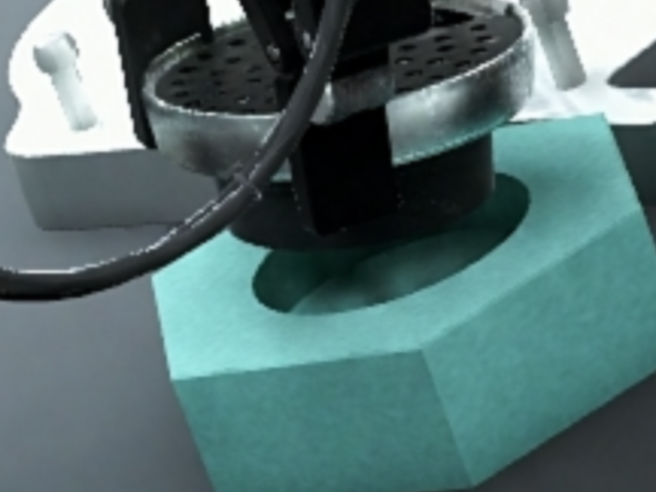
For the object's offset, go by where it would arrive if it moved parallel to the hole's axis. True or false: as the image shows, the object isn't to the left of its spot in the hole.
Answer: False

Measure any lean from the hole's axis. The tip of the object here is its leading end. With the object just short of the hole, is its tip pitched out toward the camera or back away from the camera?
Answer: Out toward the camera

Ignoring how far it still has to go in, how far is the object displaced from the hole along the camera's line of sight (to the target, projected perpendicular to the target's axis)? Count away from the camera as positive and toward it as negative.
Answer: +6.8 mm

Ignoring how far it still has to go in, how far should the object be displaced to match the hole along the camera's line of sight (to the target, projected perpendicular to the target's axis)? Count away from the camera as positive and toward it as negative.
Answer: -6.8 mm

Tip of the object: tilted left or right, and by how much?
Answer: Left by 11°

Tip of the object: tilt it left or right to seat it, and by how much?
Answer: Right by 11°

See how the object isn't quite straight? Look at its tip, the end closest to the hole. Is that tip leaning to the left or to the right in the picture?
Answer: Left
